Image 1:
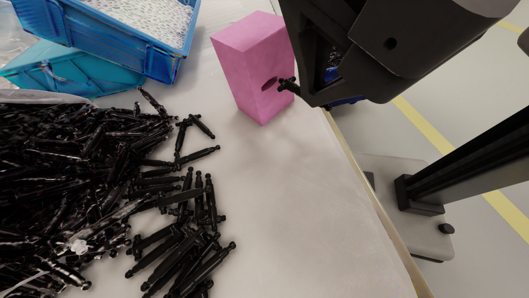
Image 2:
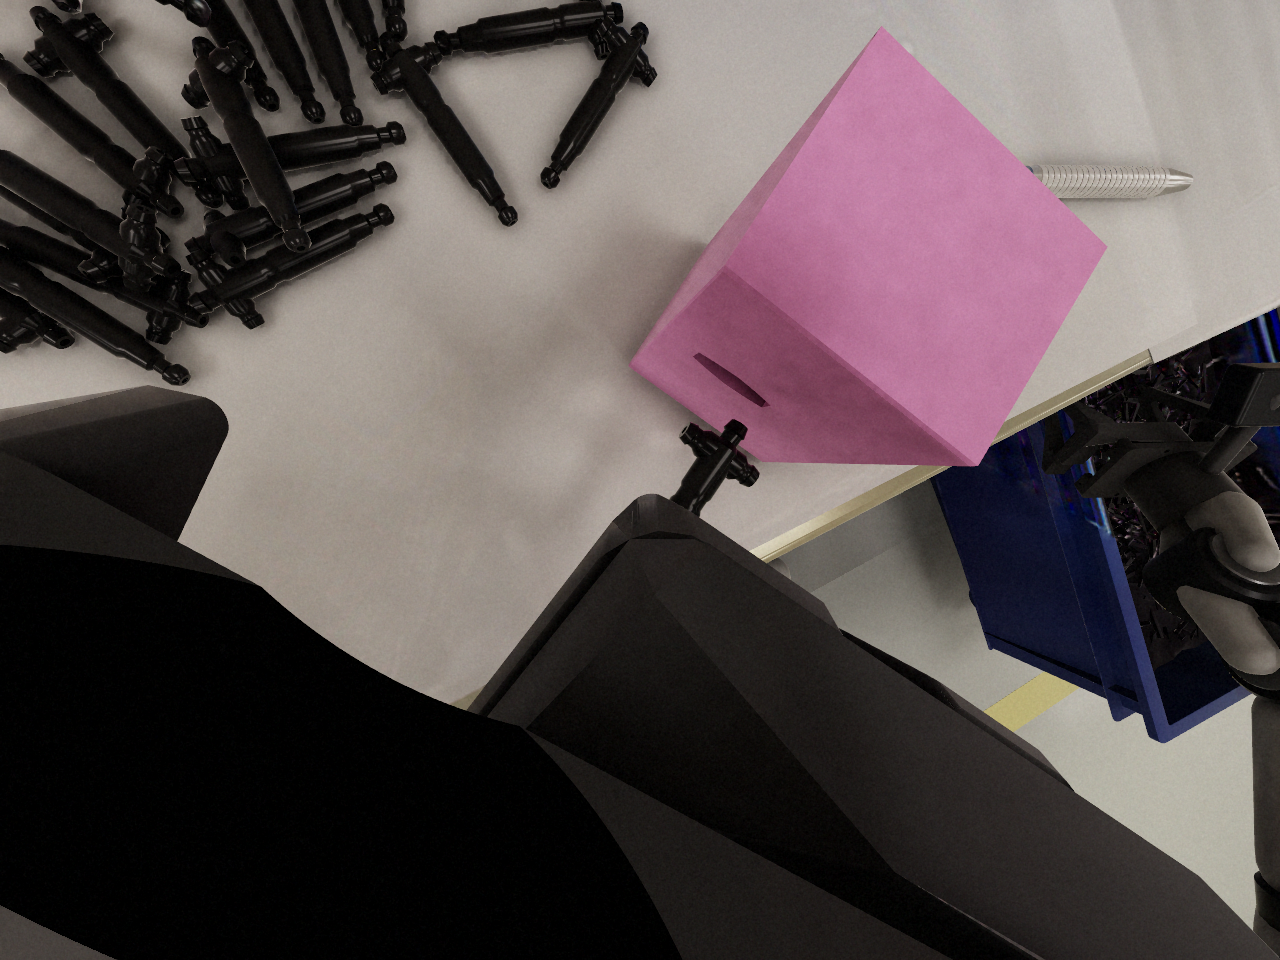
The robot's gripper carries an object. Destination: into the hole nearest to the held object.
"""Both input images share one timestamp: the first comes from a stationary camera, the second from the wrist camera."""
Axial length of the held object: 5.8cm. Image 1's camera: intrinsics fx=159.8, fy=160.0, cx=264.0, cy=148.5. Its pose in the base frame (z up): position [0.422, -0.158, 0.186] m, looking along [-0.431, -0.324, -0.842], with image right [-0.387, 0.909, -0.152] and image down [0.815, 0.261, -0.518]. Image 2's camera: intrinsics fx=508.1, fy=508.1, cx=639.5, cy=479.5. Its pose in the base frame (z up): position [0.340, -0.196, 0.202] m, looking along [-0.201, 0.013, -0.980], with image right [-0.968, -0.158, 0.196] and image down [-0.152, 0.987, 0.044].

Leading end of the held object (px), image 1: (280,80)
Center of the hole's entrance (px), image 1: (269,83)
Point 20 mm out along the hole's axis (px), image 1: (284,91)
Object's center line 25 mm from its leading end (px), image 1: (299,91)
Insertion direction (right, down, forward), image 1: [-0.67, -0.57, 0.47]
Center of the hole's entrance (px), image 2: (731,380)
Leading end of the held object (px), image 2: (739,424)
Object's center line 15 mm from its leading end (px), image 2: (705,476)
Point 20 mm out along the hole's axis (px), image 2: (687,448)
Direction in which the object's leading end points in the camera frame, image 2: [0.56, -0.83, 0.04]
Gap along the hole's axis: 9 mm
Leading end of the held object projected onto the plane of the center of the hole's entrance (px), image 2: (758,394)
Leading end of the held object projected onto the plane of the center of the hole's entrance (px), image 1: (273,77)
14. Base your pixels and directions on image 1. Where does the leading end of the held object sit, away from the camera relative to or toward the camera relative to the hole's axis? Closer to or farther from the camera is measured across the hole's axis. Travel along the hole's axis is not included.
Away
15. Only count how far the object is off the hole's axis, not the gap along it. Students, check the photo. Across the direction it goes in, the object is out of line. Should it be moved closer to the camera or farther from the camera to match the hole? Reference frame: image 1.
Closer
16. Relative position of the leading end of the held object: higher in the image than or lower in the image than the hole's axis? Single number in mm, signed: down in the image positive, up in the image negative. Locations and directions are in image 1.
-7
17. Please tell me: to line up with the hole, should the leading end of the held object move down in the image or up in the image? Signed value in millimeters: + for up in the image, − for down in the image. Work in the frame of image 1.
-7
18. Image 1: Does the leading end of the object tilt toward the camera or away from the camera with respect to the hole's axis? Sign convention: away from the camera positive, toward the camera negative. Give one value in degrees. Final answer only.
-1
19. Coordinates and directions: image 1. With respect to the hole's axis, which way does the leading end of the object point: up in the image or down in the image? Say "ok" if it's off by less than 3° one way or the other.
ok
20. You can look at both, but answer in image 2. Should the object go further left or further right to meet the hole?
left
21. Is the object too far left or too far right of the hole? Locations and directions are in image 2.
right
